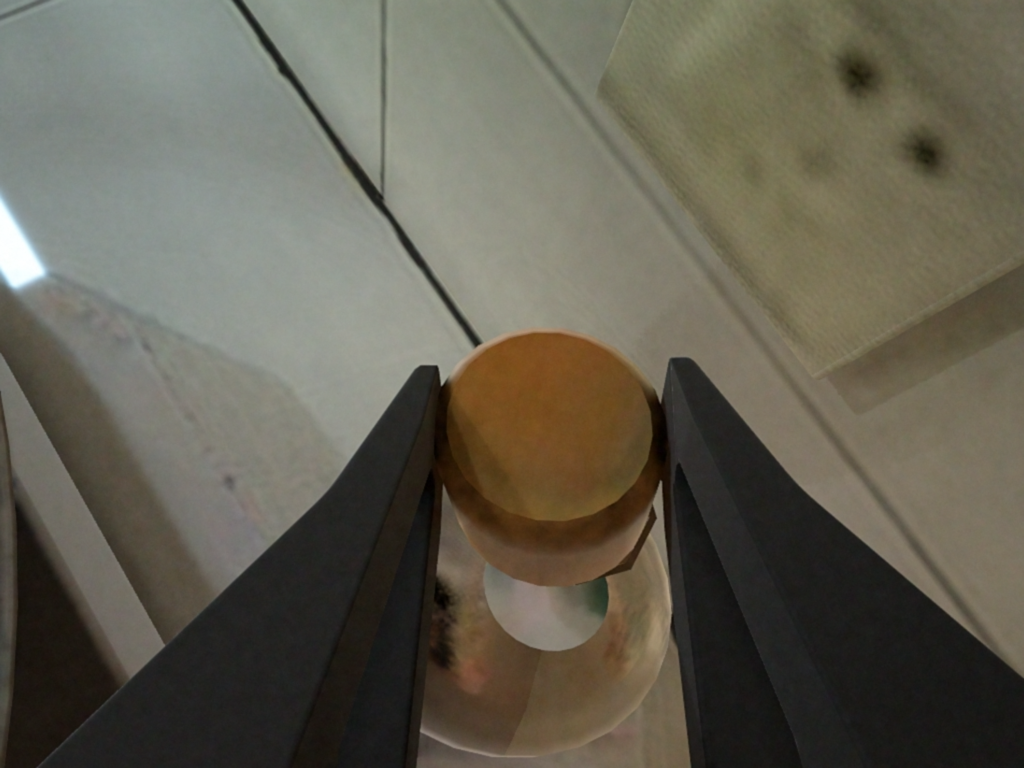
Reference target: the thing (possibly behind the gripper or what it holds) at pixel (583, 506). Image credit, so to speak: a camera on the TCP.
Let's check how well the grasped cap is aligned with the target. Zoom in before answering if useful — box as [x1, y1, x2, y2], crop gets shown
[360, 250, 840, 730]
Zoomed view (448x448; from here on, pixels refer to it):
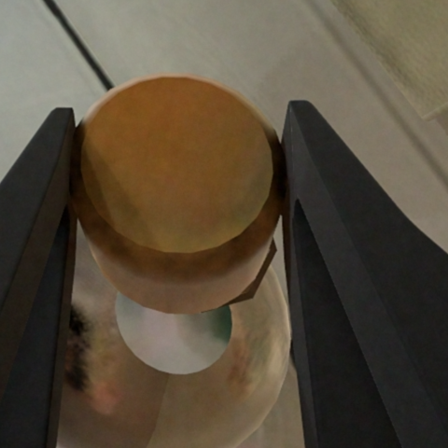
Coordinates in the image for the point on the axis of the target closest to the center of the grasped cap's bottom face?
(223, 232)
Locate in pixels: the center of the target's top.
(208, 239)
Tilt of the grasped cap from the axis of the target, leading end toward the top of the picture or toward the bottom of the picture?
down
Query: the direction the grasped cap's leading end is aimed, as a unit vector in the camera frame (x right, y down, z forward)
[0.00, 0.44, 0.90]
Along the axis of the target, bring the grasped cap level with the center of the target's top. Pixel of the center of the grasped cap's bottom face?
(165, 229)
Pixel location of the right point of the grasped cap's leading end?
(269, 219)
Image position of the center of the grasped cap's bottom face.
(177, 222)
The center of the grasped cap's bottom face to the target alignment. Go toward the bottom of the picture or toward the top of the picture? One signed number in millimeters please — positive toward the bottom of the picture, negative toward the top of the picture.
2
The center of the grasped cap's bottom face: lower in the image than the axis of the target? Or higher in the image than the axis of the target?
higher
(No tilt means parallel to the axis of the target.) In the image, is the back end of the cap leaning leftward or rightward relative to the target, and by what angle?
Leftward, 9°
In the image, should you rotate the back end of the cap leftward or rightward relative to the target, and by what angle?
Rightward, 9°
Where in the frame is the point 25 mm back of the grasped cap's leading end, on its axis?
(185, 169)
